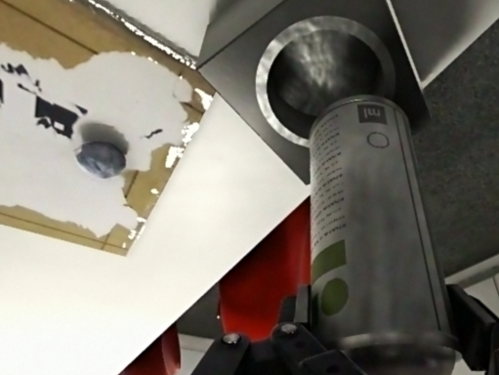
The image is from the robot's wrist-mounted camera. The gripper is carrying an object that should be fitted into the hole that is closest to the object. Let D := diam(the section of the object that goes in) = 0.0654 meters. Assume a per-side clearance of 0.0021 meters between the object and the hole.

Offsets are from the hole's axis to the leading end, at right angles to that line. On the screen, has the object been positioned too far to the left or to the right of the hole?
It has been positioned too far to the right.

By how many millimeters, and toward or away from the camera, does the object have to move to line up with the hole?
30 mm toward the camera.
